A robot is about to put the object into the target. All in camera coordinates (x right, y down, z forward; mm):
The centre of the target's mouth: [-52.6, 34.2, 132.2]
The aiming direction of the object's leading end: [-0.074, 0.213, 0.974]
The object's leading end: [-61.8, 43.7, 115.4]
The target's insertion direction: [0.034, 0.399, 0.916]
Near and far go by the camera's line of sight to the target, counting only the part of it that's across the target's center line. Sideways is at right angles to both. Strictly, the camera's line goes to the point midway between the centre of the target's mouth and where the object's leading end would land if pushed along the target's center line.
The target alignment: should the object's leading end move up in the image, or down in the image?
up

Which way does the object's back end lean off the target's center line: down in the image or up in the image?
down

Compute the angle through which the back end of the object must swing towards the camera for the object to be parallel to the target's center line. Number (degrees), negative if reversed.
-9

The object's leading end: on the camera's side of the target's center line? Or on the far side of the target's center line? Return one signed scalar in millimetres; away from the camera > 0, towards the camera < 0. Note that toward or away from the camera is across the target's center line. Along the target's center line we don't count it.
5.3
